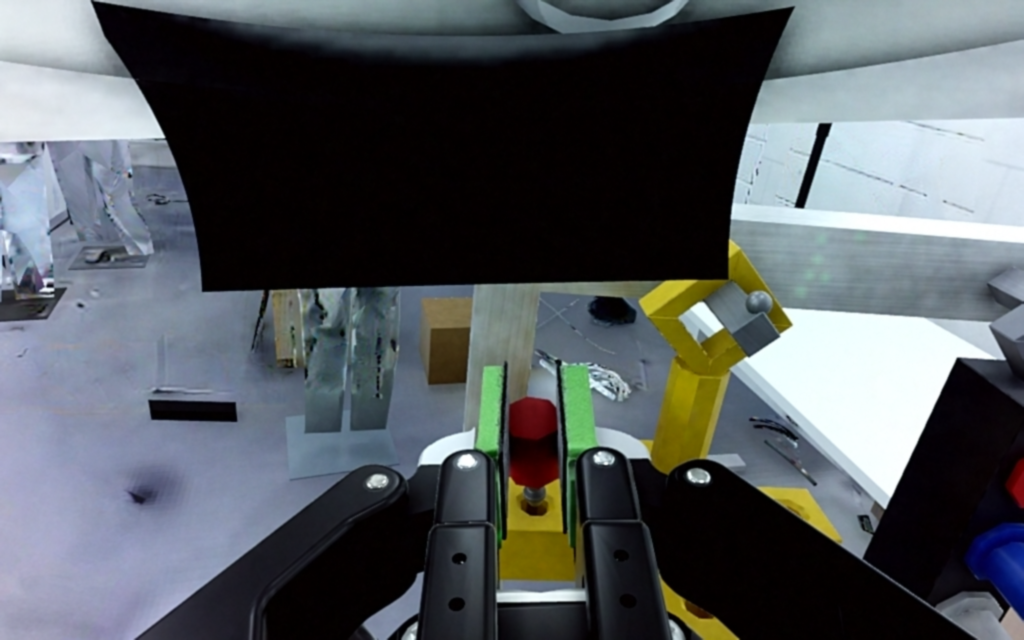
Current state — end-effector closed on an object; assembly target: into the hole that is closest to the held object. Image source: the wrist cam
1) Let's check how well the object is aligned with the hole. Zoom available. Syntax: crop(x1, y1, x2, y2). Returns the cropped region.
crop(480, 400, 610, 530)
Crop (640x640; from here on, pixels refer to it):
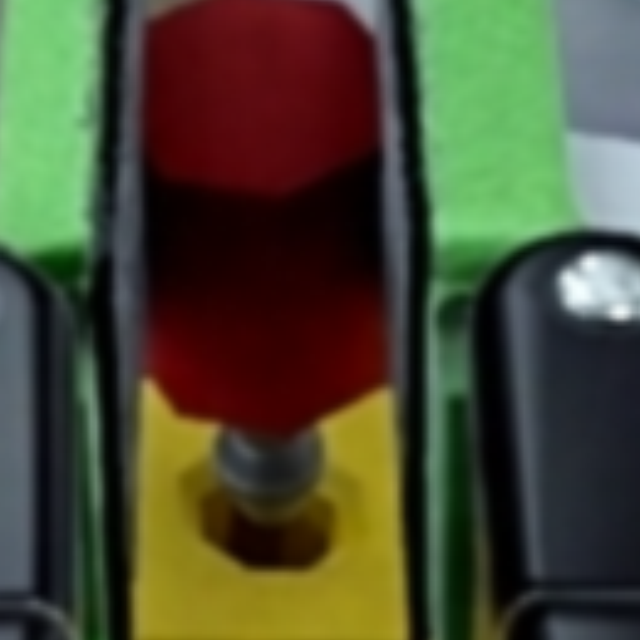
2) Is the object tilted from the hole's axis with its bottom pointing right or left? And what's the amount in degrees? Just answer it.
Right, 6°
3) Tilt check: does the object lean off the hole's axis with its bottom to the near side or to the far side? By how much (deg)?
Far side, 13°
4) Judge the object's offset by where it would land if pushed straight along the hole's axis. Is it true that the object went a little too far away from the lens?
No
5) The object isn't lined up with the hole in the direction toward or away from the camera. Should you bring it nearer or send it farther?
Farther
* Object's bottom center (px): (271, 502)
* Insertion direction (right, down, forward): [-0.10, 0.90, 0.43]
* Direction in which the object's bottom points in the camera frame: [0.05, 0.79, 0.61]
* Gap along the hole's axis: 2.0 mm
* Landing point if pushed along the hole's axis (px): (267, 526)
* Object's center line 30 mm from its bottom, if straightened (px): (328, 108)
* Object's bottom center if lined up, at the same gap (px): (276, 480)
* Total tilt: 15°
